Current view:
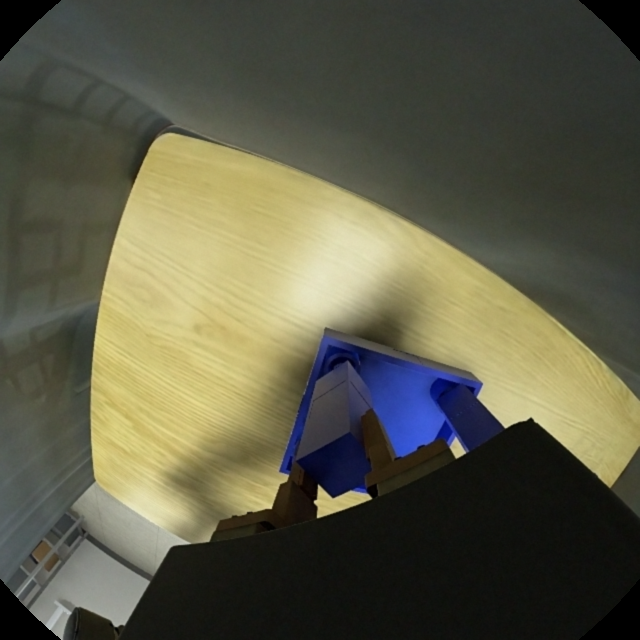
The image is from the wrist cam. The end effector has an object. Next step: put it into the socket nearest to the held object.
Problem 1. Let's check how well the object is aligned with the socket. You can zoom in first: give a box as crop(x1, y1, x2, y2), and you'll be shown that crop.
crop(290, 330, 400, 440)
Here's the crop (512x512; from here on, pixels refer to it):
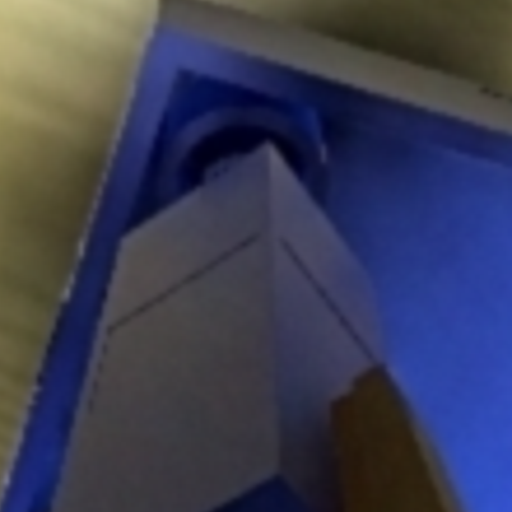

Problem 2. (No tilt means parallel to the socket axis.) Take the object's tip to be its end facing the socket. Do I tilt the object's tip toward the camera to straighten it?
Yes.

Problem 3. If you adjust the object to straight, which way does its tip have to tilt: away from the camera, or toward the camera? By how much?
Toward the camera, 2.1 degrees
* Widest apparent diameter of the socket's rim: 133 px
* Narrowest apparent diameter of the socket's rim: 122 px
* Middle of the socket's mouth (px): (243, 186)
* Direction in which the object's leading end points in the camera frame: [0.08, -0.17, 0.98]
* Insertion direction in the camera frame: [0.07, -0.21, 0.98]
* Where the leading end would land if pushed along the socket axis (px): (246, 195)
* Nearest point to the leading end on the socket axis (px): (243, 196)
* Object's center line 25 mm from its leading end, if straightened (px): (247, 264)
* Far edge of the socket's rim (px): (244, 246)

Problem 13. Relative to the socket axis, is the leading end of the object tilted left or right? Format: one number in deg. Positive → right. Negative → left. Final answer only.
0.7

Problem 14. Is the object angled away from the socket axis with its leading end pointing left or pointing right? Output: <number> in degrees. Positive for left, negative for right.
-0.7
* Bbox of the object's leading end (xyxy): [190, 153, 302, 256]
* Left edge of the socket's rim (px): (176, 187)
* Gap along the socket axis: 4.7 mm

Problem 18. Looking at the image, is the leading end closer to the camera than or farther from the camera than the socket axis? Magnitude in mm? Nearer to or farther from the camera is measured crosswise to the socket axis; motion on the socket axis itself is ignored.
1.8 mm farther

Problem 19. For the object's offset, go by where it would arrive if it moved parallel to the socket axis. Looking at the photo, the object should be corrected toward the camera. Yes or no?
Yes
